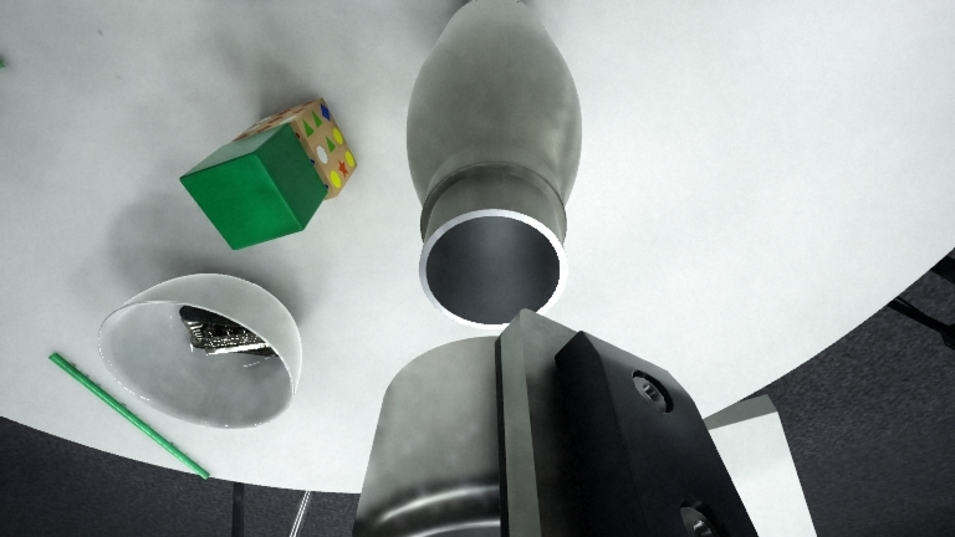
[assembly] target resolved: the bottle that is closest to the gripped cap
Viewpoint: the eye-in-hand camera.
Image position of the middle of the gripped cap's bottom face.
(497, 411)

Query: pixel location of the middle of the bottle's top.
(492, 275)

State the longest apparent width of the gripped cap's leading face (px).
227 px

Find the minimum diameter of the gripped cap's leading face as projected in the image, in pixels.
143 px

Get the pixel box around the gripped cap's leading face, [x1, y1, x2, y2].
[384, 329, 611, 472]

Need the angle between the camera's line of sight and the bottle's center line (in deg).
37 degrees

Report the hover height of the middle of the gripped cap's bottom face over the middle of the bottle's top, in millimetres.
29 mm

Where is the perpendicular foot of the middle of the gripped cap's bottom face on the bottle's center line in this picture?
(492, 380)

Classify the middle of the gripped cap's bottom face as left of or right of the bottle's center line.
right

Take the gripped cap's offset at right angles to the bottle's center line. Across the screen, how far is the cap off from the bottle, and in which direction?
1 mm to the right

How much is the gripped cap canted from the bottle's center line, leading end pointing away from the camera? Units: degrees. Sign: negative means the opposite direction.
0

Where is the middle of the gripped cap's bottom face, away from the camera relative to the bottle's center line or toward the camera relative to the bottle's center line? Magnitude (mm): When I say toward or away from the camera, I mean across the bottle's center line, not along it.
away, 8 mm

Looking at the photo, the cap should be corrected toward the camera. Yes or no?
Yes

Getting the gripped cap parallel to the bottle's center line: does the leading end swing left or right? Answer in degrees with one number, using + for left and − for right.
-1
